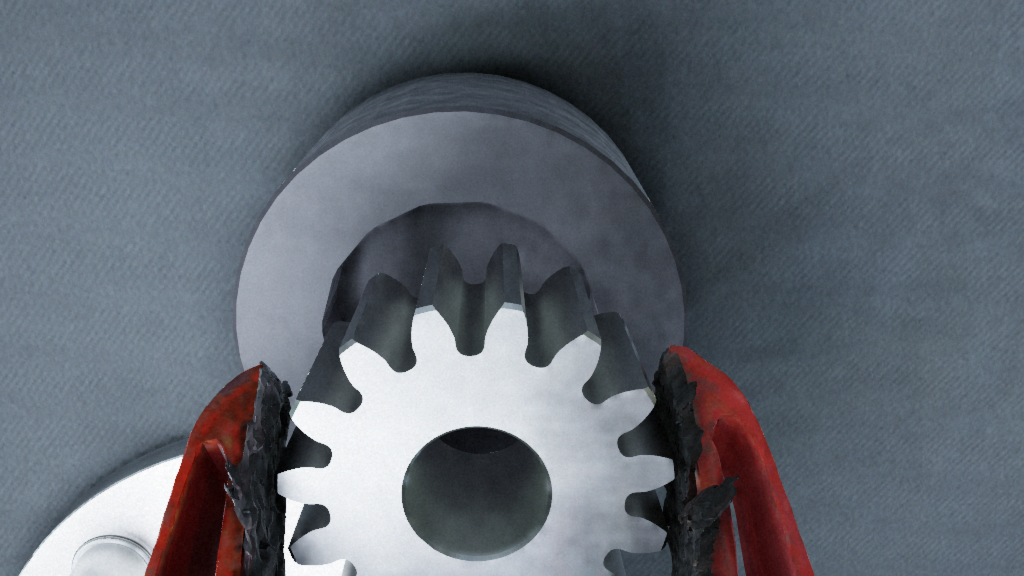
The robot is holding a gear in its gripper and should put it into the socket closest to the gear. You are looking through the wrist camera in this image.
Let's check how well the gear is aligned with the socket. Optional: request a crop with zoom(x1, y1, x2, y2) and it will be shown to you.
zoom(90, 0, 640, 550)
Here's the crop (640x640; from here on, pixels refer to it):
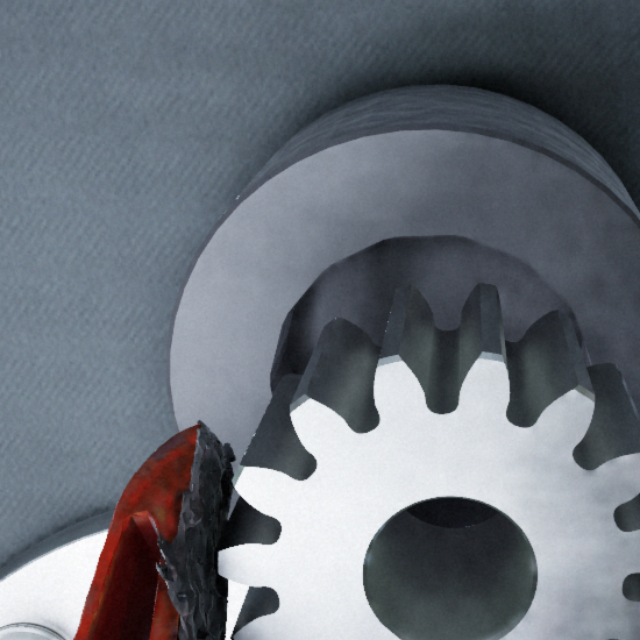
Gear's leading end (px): [453, 464]
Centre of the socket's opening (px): [432, 389]
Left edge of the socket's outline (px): [270, 380]
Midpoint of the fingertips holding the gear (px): [450, 445]
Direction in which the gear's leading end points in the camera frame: [-0.02, -0.29, 0.96]
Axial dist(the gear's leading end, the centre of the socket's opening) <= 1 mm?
No
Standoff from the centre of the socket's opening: 0.0273 m
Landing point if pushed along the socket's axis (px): [456, 372]
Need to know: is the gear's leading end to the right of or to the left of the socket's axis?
Right
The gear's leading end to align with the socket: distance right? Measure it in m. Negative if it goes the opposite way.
-0.0031
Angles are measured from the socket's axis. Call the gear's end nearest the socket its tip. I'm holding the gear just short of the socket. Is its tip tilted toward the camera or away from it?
Away from the camera.
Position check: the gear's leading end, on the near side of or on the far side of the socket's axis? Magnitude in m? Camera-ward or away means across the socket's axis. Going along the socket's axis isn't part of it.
Near side, 0.0027 m
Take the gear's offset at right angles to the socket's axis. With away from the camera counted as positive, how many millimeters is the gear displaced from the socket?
-2.7 mm
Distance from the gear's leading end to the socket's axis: 0.0041 m
